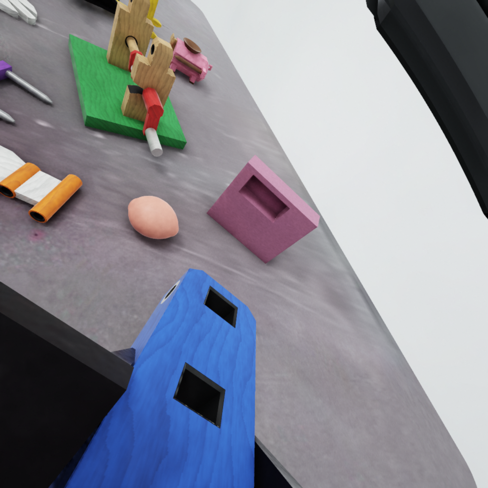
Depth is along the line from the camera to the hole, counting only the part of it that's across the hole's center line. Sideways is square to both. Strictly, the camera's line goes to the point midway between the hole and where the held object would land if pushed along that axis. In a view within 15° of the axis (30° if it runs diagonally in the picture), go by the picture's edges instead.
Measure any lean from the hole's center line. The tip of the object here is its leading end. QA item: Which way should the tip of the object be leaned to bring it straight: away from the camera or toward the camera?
The tip should be leaned 22° toward the camera.

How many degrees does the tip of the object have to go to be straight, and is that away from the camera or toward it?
22°, toward the camera

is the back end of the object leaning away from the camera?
no

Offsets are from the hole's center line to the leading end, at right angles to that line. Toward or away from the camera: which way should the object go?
Away from the camera

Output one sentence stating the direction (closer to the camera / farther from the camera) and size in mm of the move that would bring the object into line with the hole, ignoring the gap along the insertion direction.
Move it 11.0 mm farther from the camera.

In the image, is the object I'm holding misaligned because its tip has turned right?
No

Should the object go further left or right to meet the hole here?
left
